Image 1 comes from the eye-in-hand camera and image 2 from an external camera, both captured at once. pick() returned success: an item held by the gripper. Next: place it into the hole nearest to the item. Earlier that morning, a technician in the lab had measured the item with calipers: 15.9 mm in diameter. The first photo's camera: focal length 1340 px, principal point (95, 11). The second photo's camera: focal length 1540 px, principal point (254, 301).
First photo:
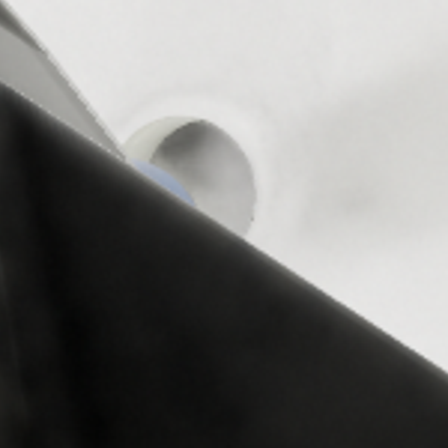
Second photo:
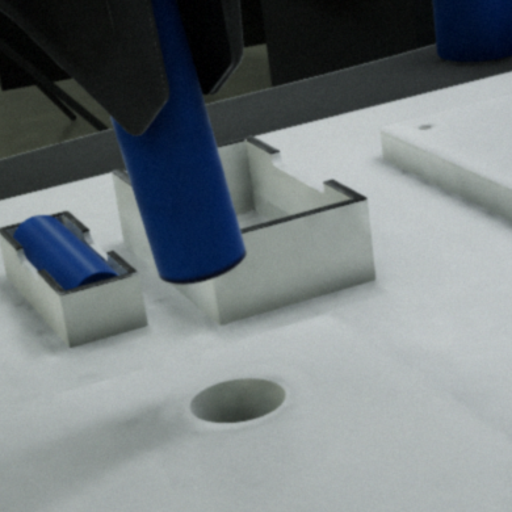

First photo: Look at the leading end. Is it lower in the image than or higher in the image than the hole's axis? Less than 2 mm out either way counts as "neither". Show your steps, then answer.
Leading end at (122, 243), hole at (179, 193)
Gap along the axis ≈ 25.1 mm
Pushed straight in, it lands at (195, 228)
Its miss has a component of 37.1 px toward the bottom of the picture
Scale that way ≈ 9.09 px/mm
Offset = 37.1 / 9.09 = 4.1 mm
Final answer: Lower
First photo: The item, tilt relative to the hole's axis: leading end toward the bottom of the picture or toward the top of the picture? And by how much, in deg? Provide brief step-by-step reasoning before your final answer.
Leading end at (122, 243)
10 mm back along its center line: (98, 253)
If it were straight, that would be at (85, 250)
The difference has a component of 4.6 px toward the bottom of the picture
At about 11.75 px/mm, that's 4.6 / 11.75 = 0.4 mm
Its tail end leans asin(0.4 / 10) = 2° that way, so its leading end points toward the top of the picture
Final answer: Up, 2 deg
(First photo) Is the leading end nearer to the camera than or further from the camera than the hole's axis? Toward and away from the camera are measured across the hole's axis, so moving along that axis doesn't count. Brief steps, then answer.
The first photo: leading end at (122, 243), hole at (179, 193)
The second photo: leading end at (203, 265), hole at (237, 399)
Let g be the gap along the axis, d the offset away from the first photo's camera, and s the offset downward in the first photo
s ≈ 4.1 mm
In the first photo it looks 5.8 mm out along the axis: 0.29 g + 0.96 d - 0.05 s = 5.8
In the second photo it looks 24.1 mm out along the axis: 0.9 g + 0.14 d + 0.41 s = 24.1
Solving: g = 25.1 mm, d = -1.3 mm
Final answer: Nearer
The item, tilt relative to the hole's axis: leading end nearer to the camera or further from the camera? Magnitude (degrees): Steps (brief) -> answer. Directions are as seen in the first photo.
Leading end at (122, 243)
10 mm back along its center line: (98, 253)
If it were straight, that would be at (85, 250)
The difference has a component of 12.7 px nearer to the camera
At about 10.84 px/mm, that's 12.7 / 10.84 = 1.2 mm
Its tail end leans asin(1.2 / 10) = 7° that way, so its leading end points further from the camera
Final answer: Further, 7 deg
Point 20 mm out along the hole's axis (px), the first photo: (121, 199)
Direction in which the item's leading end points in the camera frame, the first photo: [0.23, 0.08, 0.97]
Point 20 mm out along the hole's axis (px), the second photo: (222, 297)
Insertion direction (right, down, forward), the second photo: [0.13, 0.91, 0.38]
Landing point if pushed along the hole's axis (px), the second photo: (222, 393)
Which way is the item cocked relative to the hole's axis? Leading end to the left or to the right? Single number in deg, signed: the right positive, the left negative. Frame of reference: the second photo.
7
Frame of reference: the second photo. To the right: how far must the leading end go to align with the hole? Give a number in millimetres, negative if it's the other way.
2.5
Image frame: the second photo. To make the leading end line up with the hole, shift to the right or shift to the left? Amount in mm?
Right, 2.5 mm
